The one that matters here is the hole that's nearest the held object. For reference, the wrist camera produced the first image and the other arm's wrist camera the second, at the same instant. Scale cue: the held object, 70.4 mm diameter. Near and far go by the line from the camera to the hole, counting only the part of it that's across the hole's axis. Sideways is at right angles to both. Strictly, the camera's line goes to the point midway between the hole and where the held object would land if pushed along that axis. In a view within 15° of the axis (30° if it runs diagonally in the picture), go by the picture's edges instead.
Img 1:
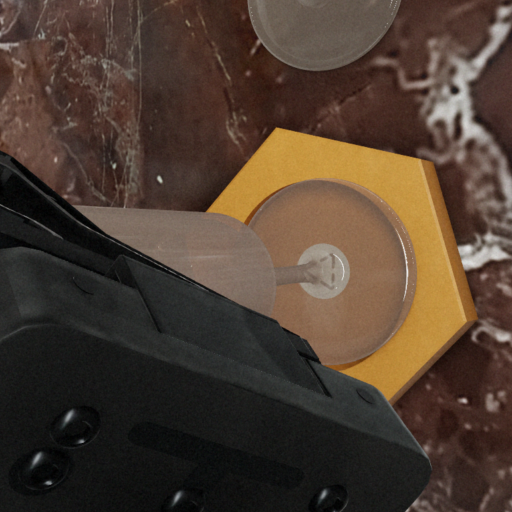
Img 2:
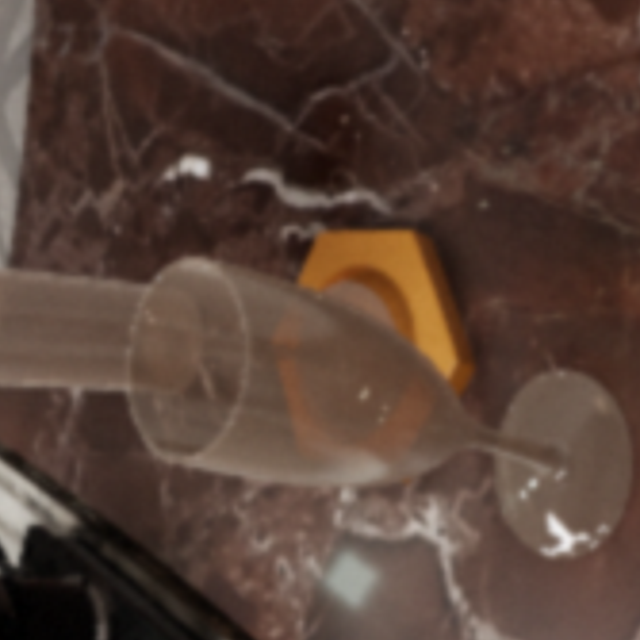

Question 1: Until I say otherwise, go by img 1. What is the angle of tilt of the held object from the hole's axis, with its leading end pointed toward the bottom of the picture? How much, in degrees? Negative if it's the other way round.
-1

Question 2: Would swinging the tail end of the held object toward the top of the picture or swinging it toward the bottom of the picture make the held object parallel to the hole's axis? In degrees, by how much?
1 degree up

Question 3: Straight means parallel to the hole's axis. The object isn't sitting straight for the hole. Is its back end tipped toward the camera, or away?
Toward

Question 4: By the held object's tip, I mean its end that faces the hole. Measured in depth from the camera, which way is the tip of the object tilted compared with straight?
Away from the camera

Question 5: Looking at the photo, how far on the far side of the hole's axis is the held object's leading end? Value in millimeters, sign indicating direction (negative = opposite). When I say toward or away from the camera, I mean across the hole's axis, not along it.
-7.1

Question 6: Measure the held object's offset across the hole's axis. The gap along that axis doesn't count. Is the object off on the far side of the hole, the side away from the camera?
No

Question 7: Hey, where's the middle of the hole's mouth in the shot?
(313, 276)

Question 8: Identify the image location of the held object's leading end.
(324, 271)

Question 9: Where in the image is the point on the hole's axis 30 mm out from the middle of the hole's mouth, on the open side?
(279, 277)

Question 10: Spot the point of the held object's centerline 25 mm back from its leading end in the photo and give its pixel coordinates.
(302, 273)

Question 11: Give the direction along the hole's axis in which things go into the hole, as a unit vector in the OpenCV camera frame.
[0.51, 0.05, 0.86]

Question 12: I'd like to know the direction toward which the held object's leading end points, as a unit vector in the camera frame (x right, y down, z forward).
[0.43, 0.04, 0.90]

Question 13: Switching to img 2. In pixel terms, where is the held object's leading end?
(347, 362)

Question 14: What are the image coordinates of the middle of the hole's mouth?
(356, 348)

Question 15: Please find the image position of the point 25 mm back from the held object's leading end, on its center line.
(310, 357)

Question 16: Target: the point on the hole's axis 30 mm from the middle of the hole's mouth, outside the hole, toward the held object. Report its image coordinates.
(314, 335)

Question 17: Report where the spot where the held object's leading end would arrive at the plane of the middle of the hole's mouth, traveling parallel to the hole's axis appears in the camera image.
(354, 364)

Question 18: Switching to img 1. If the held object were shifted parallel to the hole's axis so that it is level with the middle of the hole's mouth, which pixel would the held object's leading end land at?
(330, 270)

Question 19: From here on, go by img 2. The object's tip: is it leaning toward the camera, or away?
toward

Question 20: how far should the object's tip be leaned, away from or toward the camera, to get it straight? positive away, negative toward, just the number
+2°

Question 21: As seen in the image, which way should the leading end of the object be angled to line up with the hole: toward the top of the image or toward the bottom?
bottom

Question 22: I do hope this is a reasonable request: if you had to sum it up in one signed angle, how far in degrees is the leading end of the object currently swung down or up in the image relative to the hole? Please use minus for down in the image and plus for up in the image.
+5°
